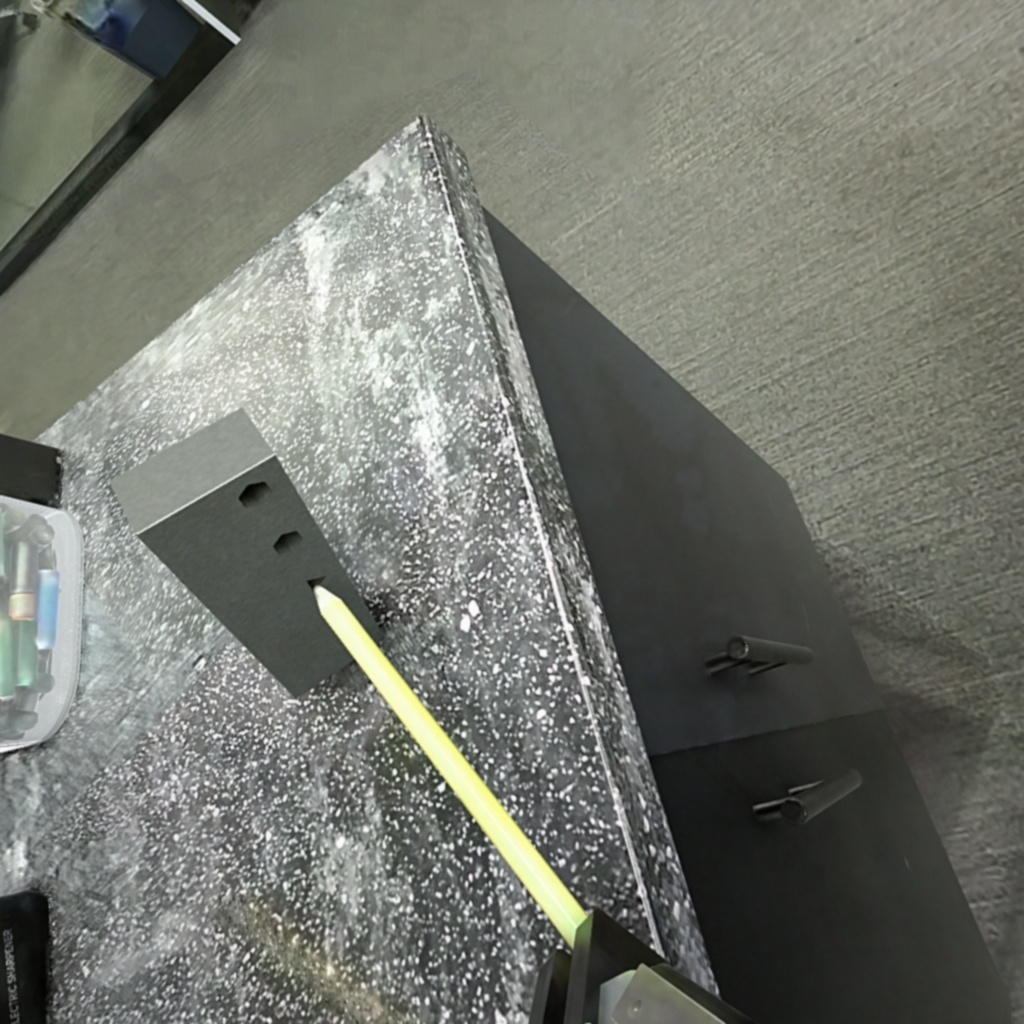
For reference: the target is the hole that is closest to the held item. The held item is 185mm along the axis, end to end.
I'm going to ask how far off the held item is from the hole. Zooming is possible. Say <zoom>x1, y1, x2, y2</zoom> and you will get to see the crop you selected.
<zoom>230, 490, 420, 680</zoom>
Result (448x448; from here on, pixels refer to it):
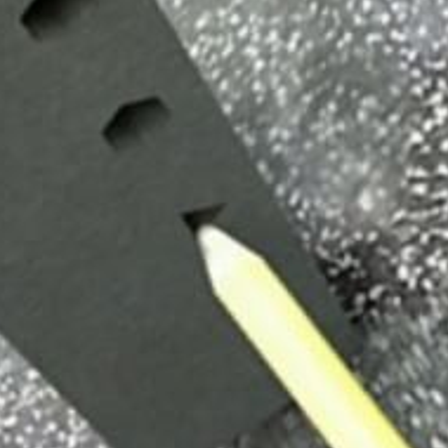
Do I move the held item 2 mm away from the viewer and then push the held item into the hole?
No. That move goes the wrong way. Tilt the held item's rear end 3.5 deg to the left, pivoting on its leading end. Move the held item 2 mm toward the viewer. Then push it straight in.
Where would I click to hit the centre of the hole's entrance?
[136, 124]
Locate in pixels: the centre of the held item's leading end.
[203, 229]
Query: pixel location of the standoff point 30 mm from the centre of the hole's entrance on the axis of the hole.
[230, 269]
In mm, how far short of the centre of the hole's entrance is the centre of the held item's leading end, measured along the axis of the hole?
20 mm
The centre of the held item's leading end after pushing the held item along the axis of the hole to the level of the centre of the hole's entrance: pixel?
[141, 133]
